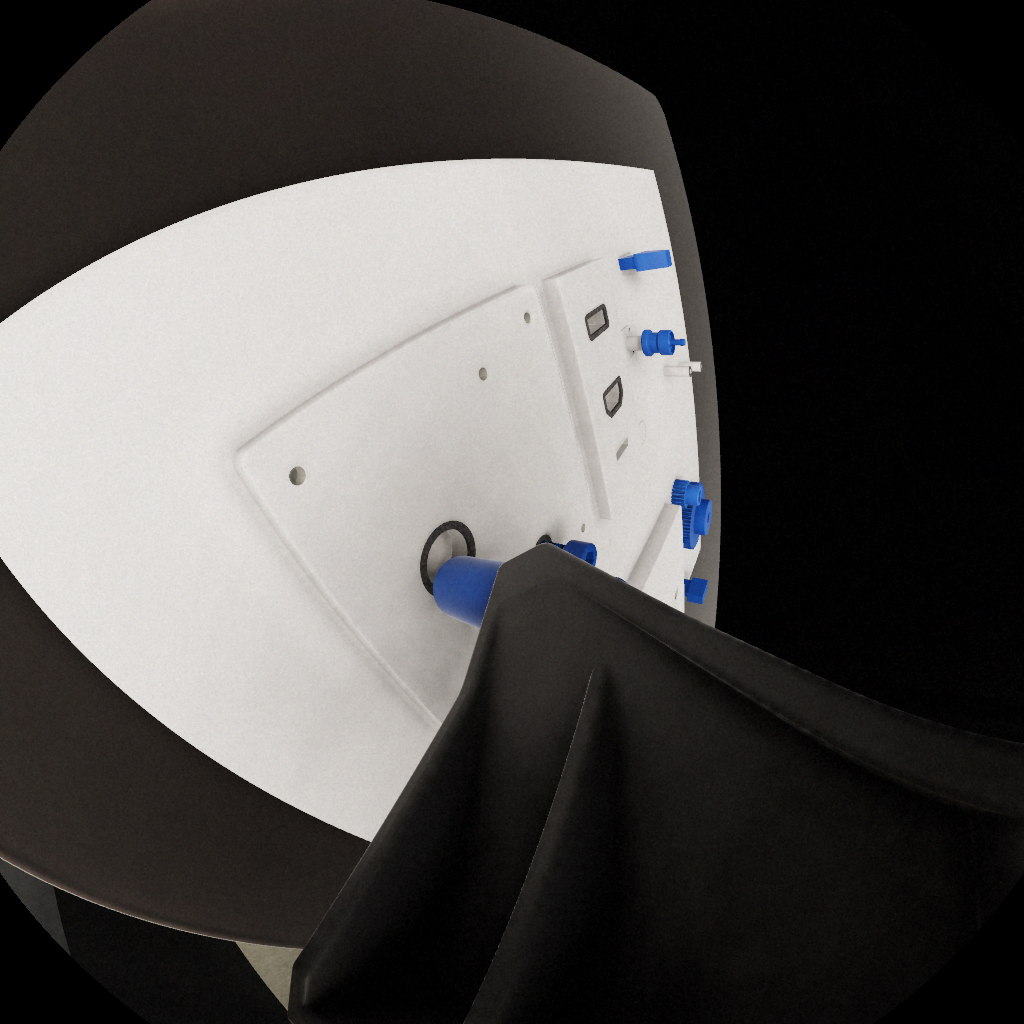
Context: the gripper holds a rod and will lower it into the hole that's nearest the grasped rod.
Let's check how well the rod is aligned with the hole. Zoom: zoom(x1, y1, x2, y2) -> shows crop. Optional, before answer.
zoom(340, 500, 540, 700)
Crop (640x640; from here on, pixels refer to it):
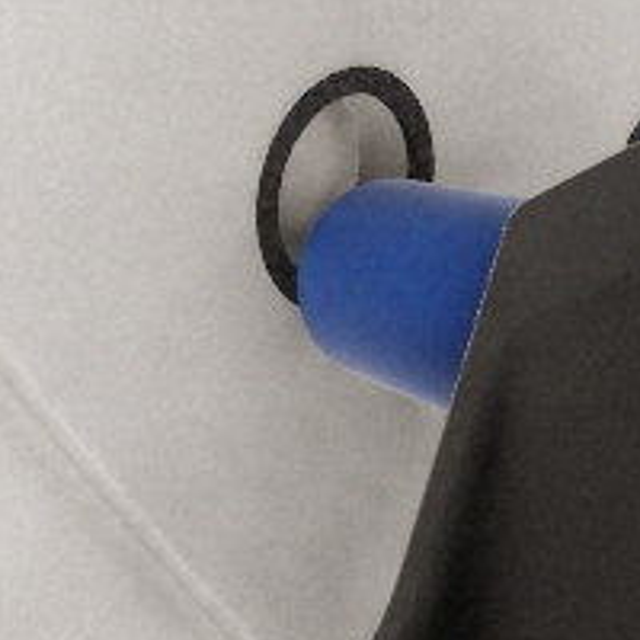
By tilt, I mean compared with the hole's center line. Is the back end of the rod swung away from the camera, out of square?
No
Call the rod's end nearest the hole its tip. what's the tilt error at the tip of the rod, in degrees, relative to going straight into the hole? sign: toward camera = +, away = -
-20°
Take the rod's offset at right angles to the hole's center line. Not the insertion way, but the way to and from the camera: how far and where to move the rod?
4 mm farther from the camera
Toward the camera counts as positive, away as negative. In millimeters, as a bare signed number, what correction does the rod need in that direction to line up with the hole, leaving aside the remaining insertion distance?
-4
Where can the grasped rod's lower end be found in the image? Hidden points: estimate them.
[386, 278]
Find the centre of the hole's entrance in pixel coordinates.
[351, 191]
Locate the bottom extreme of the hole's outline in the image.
[322, 287]
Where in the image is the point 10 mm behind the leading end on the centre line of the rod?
[452, 296]
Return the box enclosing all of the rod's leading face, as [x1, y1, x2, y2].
[295, 178, 471, 377]
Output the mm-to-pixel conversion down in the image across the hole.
11.6
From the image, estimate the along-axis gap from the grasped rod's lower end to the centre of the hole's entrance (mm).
10 mm
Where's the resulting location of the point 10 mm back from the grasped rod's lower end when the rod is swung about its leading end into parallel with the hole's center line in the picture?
[484, 310]
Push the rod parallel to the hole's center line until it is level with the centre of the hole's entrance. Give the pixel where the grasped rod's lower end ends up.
[302, 250]
